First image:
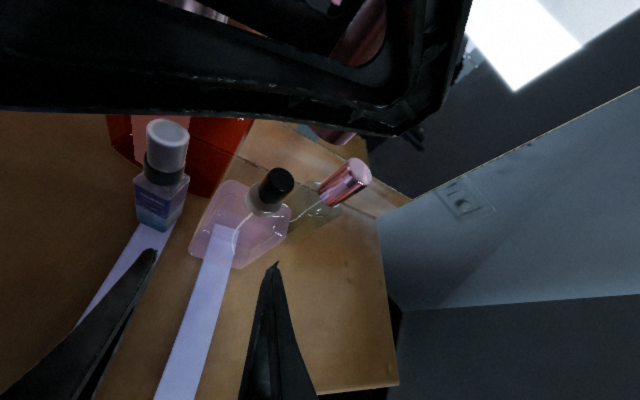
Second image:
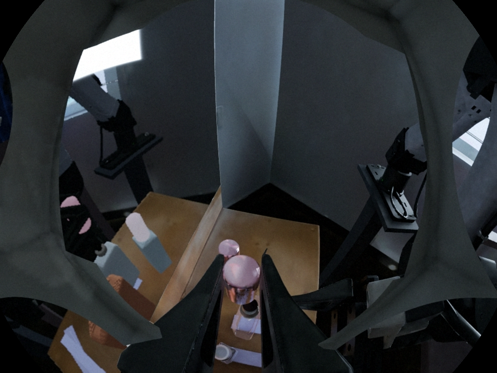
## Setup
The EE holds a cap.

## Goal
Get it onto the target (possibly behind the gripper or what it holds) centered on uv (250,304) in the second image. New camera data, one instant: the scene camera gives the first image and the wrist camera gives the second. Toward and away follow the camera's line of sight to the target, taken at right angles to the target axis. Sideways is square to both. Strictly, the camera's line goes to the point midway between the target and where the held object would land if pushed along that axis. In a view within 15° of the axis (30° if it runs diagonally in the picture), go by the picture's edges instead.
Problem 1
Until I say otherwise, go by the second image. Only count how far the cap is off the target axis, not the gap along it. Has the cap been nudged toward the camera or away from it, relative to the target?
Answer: Away from it
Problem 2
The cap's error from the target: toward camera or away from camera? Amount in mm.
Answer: Away from camera, 1.7 mm.
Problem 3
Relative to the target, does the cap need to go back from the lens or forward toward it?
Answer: Forward toward the lens, 1.7 mm.
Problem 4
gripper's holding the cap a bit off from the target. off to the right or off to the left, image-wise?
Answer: to the left
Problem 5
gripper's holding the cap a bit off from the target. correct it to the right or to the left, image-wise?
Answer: to the right
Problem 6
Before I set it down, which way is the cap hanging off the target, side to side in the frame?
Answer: Left
